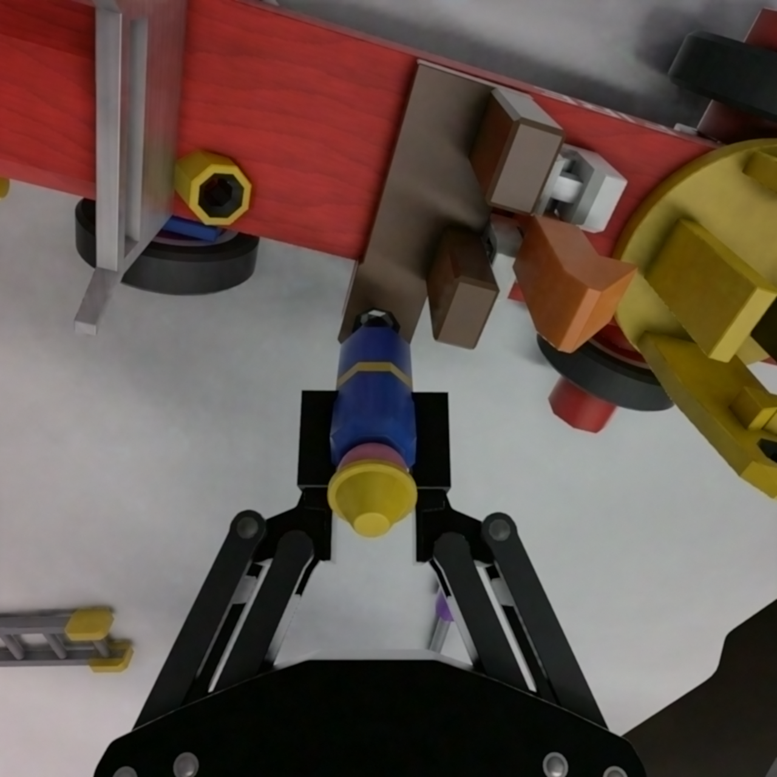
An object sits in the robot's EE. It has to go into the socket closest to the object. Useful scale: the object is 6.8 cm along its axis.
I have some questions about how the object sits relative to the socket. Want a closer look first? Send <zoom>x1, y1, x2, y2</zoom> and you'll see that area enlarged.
<zoom>310, 250, 470, 410</zoom>
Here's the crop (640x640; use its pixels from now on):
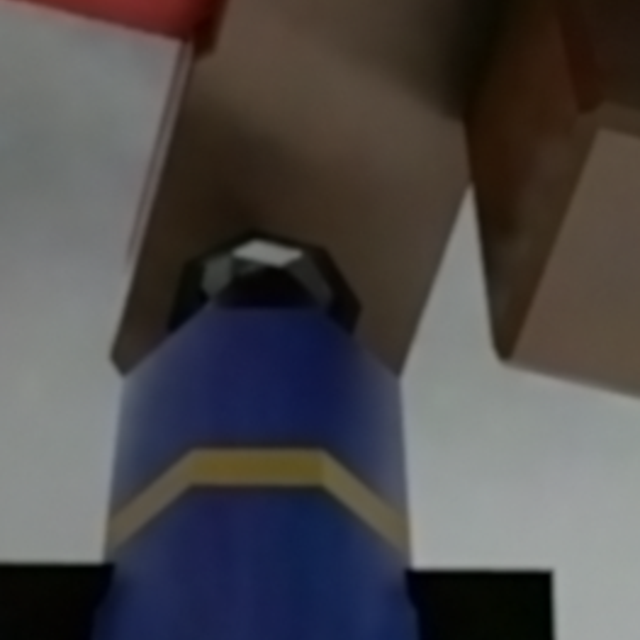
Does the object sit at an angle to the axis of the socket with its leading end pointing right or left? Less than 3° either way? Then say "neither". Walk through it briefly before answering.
Leading end at [265, 292]
30 mm back along its center line: [258, 566]
If it were straight, that would be at [256, 567]
The difference has a component of 2.0 px right
At about 18.7 px/mm, that's 2.0 / 18.7 = 0.1 mm
Its back end leans asin(0.1 / 30) = 0° that way
So: neither
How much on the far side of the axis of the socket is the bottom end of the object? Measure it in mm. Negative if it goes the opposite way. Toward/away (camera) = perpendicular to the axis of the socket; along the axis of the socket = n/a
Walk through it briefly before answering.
Leading end at [265, 292], socket at [264, 317]
Gap along the axis ≈ 2.4 mm
Pushed straight in, it lands at [265, 273]
Its miss has a component of 43.8 px toward the camera
Scale that way ≈ 13.56 px/mm
Offset = 43.8 / 13.56 = 3.2 mm
So: -3.2
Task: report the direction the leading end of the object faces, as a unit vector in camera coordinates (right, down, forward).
[0.00, -0.58, 0.82]
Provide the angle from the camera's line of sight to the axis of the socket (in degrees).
30°
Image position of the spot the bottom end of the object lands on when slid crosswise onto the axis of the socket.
[263, 336]
